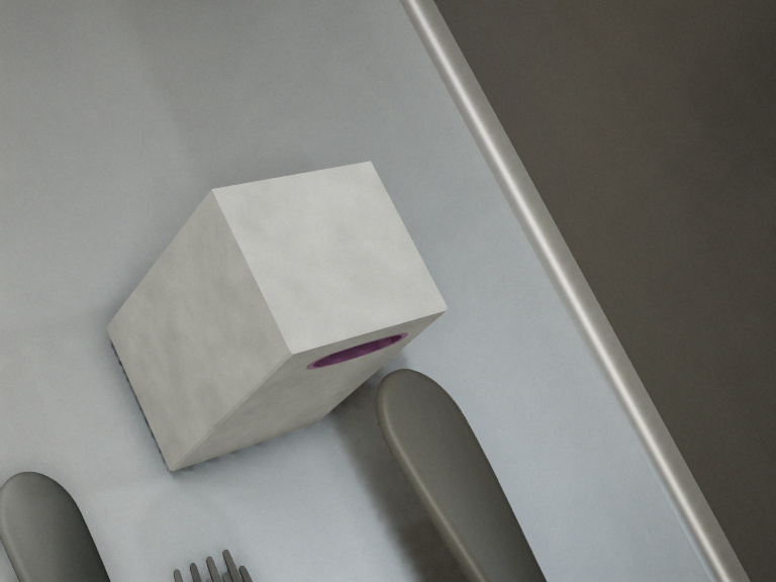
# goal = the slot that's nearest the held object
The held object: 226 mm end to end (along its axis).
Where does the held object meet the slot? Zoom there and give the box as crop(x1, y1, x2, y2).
crop(230, 272, 540, 582)
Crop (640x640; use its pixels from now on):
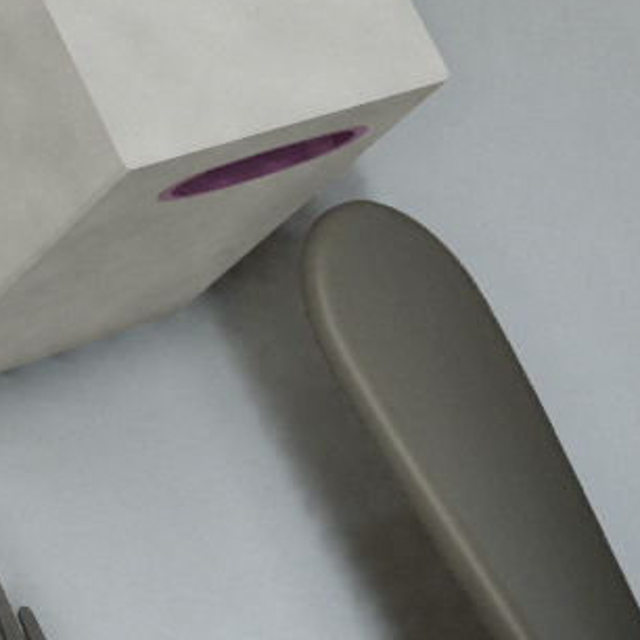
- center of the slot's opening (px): (263, 164)
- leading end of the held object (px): (337, 204)
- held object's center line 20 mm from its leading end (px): (438, 394)
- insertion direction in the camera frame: [-0.44, -0.86, 0.25]
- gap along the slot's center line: 6.6 mm
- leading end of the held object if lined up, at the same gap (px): (294, 226)
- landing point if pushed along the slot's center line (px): (306, 142)

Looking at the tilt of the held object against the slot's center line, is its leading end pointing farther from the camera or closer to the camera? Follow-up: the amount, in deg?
1° closer

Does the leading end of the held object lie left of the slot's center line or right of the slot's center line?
right

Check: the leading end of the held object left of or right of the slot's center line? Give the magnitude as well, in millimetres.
4.5 mm right
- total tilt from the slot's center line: 1°
